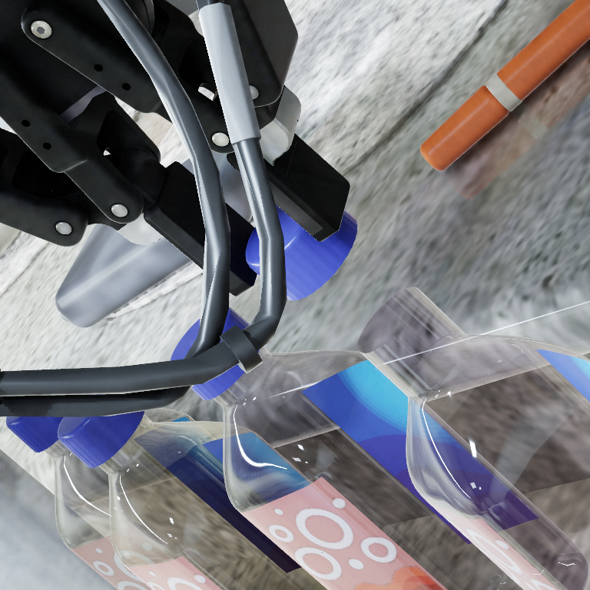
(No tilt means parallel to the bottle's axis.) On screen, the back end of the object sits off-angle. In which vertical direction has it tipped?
Down
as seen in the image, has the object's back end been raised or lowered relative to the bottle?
it's been lowered.
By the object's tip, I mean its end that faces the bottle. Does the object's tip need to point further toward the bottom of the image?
Yes
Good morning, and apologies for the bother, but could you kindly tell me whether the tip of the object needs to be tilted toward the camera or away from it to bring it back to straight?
Toward
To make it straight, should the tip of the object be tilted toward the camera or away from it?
The tip should be tilted 6° toward the camera.
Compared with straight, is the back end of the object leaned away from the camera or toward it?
Toward the camera
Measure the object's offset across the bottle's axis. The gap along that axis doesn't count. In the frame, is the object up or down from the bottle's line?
It's down from the line in the frame.
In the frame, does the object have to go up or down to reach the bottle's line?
It has to go up in the frame.
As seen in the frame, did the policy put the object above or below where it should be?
Below
